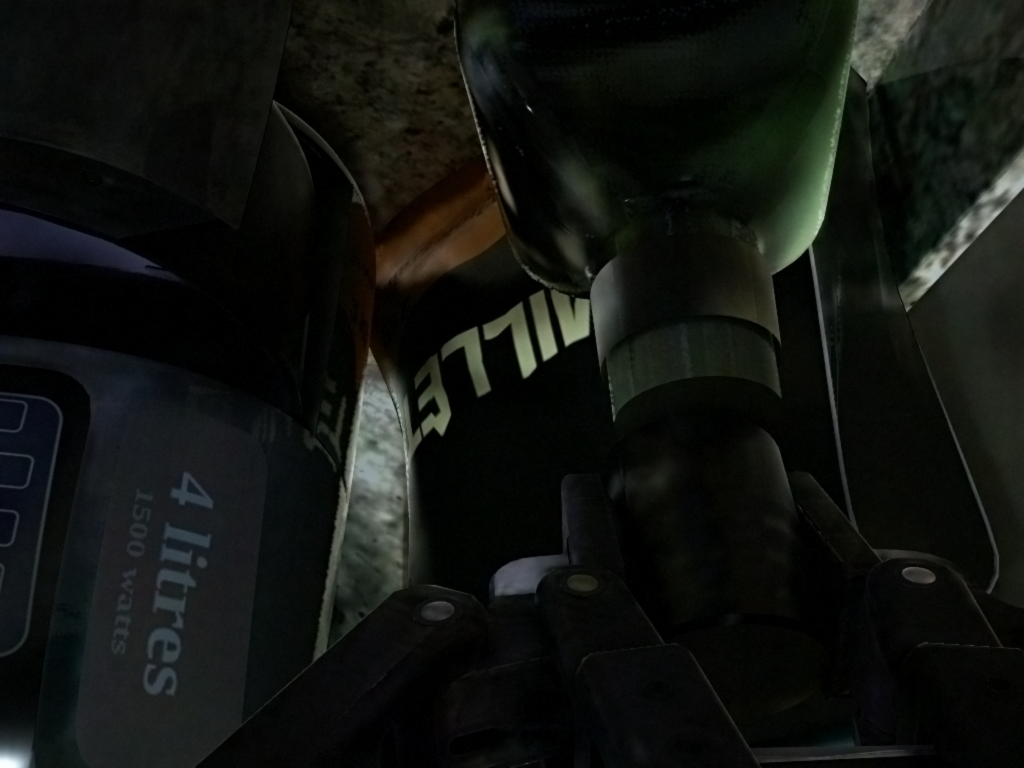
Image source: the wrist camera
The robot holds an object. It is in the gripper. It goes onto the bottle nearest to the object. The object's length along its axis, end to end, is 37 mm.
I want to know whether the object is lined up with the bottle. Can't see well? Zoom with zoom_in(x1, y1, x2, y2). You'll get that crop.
zoom_in(330, 178, 920, 768)
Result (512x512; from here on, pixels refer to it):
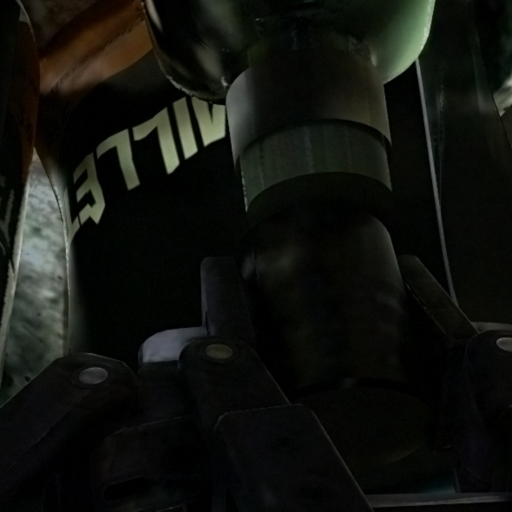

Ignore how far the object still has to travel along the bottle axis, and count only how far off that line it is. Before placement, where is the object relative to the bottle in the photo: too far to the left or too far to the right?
It's too far to the left.

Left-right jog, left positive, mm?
-3 mm

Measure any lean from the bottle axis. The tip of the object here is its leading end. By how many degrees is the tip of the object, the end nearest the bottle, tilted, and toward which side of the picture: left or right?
3° to the left

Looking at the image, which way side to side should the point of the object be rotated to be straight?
Right

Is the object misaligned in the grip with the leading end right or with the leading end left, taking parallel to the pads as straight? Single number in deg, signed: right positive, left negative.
0

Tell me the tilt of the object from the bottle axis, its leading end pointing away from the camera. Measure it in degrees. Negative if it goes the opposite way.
14

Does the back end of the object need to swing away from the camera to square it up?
Yes

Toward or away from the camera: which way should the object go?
Toward the camera

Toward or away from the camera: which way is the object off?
Away from the camera

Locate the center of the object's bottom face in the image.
[311, 257]

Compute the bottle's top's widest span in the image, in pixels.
147 px

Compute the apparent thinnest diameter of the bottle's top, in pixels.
68 px

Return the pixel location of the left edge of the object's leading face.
[234, 268]

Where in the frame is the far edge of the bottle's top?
[322, 241]

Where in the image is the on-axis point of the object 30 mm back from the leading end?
[337, 393]

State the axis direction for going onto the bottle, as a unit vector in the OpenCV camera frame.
[-0.02, -0.86, 0.51]

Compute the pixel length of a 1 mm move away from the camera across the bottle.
2.5

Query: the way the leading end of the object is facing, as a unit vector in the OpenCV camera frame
[-0.01, -0.71, 0.71]

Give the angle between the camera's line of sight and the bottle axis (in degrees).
62°

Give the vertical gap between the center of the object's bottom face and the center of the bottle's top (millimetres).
5 mm

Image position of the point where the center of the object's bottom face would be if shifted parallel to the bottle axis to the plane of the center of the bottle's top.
[308, 232]

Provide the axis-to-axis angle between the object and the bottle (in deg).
14°

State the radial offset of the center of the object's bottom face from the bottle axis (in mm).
10 mm
